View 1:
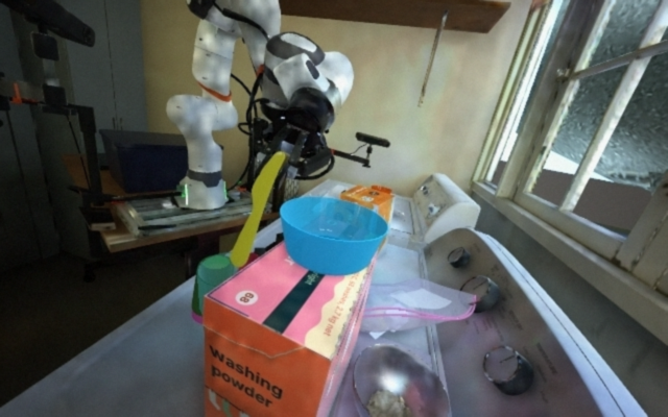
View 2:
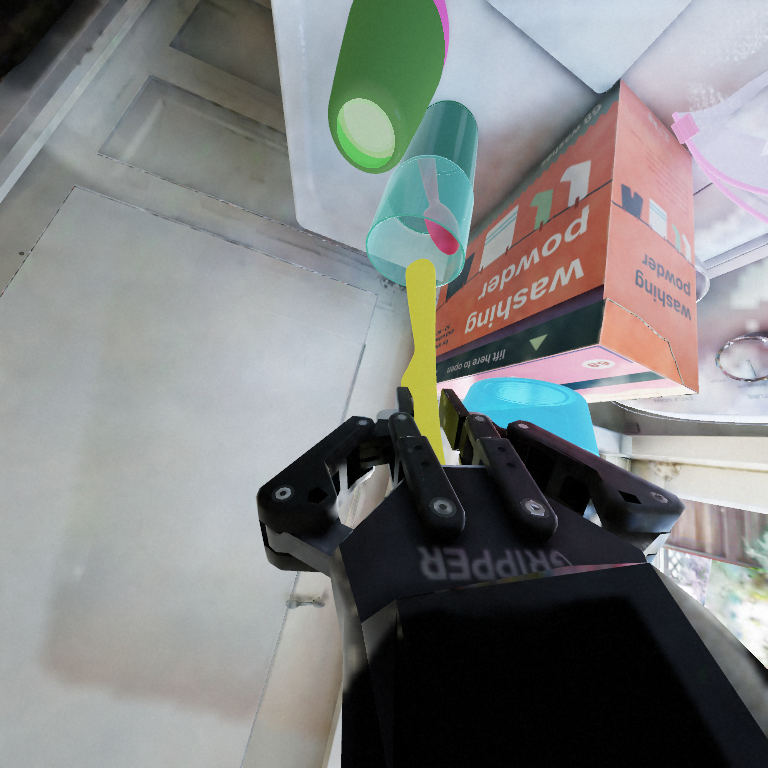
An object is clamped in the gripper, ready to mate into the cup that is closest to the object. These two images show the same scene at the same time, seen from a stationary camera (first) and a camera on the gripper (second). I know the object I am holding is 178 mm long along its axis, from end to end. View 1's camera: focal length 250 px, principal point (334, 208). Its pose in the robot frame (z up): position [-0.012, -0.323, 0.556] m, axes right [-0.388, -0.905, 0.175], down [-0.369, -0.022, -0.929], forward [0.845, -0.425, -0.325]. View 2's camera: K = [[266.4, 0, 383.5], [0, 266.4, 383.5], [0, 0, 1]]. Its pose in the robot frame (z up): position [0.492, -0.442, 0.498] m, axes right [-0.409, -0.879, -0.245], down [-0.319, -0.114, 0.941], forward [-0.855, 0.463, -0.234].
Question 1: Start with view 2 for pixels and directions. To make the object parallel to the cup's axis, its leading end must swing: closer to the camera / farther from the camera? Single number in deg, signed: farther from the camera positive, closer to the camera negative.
-11
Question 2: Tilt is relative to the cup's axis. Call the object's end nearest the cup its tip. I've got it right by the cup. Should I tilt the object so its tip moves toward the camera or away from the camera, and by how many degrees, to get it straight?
Tip toward the camera, 11°
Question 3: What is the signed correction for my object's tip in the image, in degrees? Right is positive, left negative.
11°
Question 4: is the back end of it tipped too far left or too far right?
right
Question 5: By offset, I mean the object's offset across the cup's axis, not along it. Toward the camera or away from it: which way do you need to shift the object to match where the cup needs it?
Away
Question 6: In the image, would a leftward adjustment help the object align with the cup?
Yes
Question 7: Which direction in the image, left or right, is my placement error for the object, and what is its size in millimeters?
Right, 7 mm
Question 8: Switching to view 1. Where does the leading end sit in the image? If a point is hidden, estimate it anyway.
(236, 267)
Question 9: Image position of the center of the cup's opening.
(231, 268)
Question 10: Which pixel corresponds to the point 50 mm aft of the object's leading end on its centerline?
(248, 235)
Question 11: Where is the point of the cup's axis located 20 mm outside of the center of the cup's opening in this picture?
(231, 256)
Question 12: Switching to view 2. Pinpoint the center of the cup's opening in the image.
(413, 257)
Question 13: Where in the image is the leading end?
(421, 259)
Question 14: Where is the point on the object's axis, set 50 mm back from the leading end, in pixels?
(423, 305)
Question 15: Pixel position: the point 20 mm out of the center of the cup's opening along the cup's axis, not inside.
(408, 276)
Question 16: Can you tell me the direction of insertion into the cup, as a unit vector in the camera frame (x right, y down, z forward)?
[0.25, -0.94, 0.23]
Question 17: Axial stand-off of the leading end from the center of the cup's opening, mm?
2 mm
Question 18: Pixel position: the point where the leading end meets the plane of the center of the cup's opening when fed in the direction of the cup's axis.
(422, 257)
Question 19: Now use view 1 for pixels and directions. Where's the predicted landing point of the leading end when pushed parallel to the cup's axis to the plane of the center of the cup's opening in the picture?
(236, 268)
